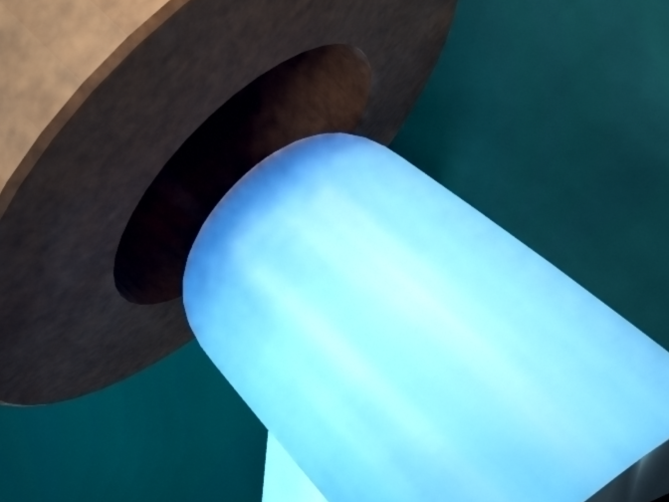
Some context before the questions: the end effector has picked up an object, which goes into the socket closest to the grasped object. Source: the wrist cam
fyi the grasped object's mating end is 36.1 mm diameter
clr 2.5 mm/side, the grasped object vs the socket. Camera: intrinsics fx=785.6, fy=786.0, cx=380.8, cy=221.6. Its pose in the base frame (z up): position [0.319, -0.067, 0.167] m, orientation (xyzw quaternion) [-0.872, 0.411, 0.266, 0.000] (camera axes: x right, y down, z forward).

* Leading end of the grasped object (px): (245,199)
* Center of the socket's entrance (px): (254,181)
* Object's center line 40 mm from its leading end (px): (503,437)
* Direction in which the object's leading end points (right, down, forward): [-0.73, -0.65, 0.19]
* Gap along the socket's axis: 1.9 mm
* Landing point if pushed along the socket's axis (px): (234,188)

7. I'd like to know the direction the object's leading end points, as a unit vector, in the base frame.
[0.00, 1.00, 0.03]

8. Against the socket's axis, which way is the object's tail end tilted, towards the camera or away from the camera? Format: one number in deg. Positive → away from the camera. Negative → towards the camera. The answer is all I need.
1

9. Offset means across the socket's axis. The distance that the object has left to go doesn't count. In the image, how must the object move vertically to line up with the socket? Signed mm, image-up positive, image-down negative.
+2.2 mm

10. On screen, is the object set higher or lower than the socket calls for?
lower

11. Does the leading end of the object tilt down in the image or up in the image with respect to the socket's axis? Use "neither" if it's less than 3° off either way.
neither

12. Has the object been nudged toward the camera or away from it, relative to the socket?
Toward it

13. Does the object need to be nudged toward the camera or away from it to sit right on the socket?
Away from it

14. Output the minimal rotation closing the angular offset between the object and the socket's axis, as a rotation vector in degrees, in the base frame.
[-2, 0, 0]

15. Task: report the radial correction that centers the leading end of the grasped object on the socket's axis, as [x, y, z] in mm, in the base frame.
[0.3, 0.0, -3.6]
